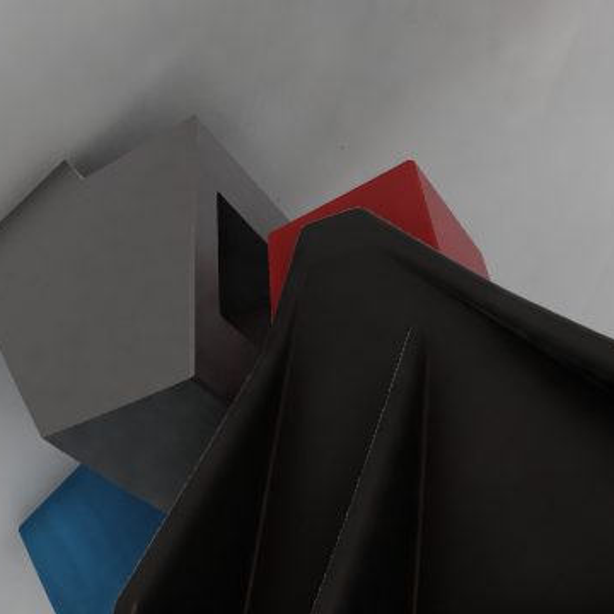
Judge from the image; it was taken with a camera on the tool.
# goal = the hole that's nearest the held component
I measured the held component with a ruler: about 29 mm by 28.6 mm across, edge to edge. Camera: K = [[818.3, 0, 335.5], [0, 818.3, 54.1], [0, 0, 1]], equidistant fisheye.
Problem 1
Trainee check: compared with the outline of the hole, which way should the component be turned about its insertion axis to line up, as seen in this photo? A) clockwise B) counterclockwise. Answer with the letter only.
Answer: B
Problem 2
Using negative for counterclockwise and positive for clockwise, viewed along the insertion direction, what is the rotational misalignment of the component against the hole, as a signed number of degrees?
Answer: +2°
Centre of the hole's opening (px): (266, 295)
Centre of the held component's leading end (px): (315, 335)
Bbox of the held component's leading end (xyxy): [265, 232, 365, 437]
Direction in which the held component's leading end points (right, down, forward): [-0.85, 0.50, 0.19]
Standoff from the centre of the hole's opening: 4.4 mm
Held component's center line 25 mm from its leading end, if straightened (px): (442, 274)
